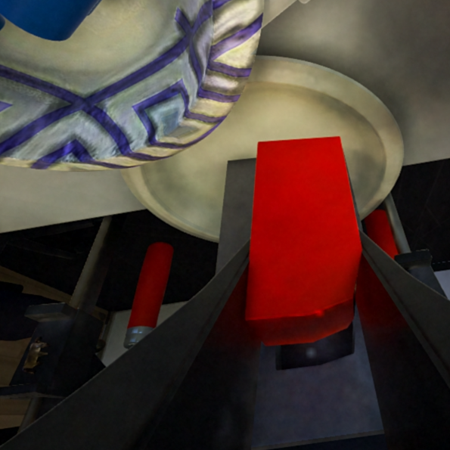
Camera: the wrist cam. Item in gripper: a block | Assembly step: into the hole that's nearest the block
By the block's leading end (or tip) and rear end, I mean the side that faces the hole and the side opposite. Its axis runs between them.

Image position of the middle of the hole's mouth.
(311, 280)
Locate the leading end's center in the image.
(307, 252)
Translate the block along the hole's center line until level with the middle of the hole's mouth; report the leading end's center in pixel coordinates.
(310, 276)
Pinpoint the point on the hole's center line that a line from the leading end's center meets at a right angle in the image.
(308, 257)
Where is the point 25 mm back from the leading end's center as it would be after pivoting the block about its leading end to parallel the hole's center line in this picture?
(302, 214)
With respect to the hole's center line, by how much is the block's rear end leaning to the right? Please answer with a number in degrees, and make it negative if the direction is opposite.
1
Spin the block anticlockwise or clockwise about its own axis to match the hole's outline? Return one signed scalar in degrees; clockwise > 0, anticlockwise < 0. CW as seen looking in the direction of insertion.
-2
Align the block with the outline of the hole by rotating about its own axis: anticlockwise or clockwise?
Anticlockwise
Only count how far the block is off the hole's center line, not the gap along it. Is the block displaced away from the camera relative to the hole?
Yes
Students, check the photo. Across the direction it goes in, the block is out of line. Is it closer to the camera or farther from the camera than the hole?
Farther
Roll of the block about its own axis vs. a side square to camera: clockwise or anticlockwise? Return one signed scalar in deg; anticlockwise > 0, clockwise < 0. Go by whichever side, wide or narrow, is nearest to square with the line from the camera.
-2
